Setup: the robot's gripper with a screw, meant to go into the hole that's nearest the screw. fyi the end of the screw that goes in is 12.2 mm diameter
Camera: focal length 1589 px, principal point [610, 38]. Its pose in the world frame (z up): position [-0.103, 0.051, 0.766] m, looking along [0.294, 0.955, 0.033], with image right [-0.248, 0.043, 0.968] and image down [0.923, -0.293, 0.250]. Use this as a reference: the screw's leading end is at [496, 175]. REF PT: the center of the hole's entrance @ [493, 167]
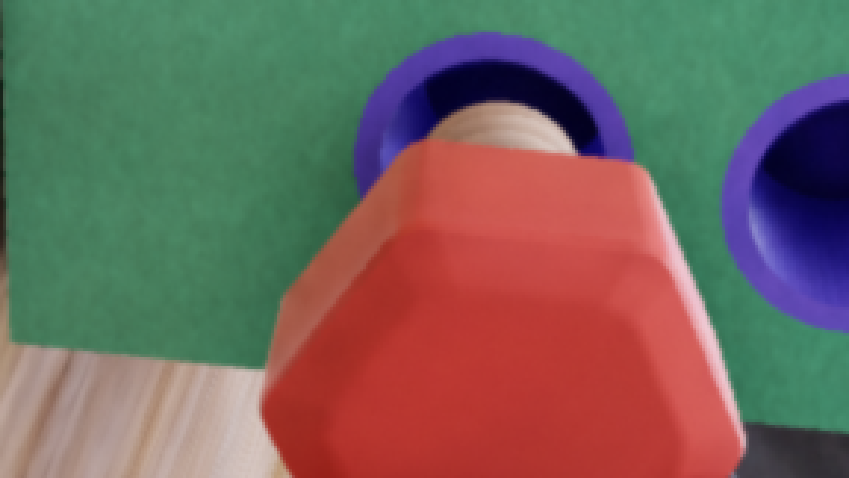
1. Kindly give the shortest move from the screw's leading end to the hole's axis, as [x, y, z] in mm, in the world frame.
[0.1, 0.0, -0.4]
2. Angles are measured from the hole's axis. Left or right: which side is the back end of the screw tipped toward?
Right
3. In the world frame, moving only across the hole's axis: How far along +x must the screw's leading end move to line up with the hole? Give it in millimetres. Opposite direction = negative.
0.1
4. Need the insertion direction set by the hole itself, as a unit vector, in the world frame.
[-0.01, 1.00, 0.00]
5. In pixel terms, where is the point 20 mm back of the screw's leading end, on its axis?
[501, 308]
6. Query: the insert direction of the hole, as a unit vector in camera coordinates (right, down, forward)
[0.05, -0.30, 0.95]
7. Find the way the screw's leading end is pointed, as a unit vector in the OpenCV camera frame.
[-0.08, -0.33, 0.94]
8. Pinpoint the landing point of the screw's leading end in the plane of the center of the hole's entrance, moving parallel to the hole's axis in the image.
[499, 167]
